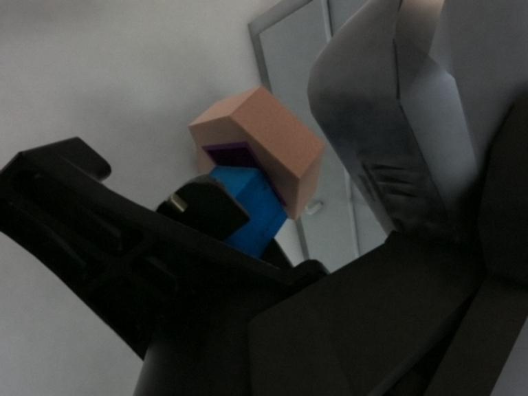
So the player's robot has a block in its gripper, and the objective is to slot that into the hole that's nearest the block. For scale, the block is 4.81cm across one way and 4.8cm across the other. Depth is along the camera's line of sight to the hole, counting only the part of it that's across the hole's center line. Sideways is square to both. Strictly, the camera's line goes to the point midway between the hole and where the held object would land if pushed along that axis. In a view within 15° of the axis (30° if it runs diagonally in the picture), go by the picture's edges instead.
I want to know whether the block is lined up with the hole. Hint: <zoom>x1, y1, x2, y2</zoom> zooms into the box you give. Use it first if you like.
<zoom>140, 110, 320, 290</zoom>
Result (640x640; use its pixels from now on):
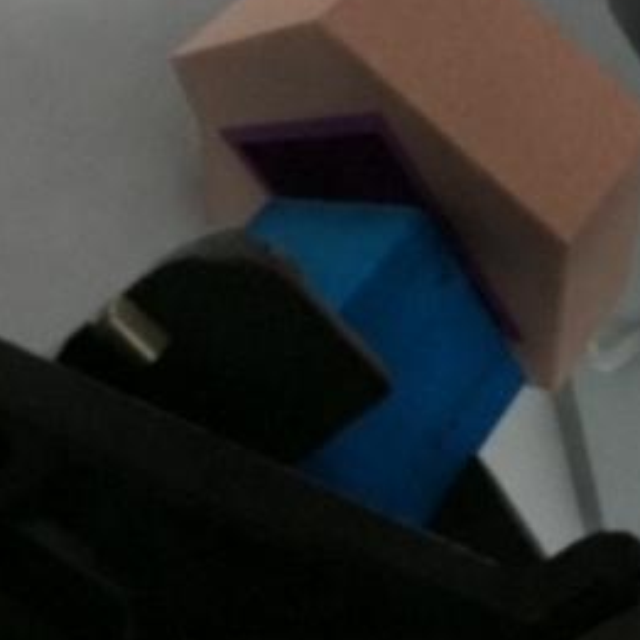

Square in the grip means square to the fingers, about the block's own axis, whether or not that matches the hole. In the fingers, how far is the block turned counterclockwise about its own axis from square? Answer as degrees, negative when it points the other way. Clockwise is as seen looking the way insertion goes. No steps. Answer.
-14

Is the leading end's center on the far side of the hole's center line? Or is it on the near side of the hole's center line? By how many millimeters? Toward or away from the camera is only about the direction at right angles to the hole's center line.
Far side, 3.2 mm

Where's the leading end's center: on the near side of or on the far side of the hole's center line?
Far side

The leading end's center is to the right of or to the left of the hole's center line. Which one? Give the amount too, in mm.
Right, 12.1 mm

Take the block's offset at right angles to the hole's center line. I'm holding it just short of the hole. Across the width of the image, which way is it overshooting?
To the right.

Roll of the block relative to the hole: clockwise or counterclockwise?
Clockwise

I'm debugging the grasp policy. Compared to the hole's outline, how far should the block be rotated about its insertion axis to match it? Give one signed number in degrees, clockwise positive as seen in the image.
-3°
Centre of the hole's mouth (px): [367, 233]
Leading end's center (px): [398, 286]
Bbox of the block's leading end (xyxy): [269, 195, 531, 379]
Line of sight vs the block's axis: 66°
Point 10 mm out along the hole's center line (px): [337, 266]
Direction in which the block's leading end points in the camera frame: [0.55, -0.72, 0.41]

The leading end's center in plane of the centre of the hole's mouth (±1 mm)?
No
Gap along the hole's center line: 3.1 mm
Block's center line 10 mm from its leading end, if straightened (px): [370, 320]
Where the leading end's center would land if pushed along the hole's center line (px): [407, 275]
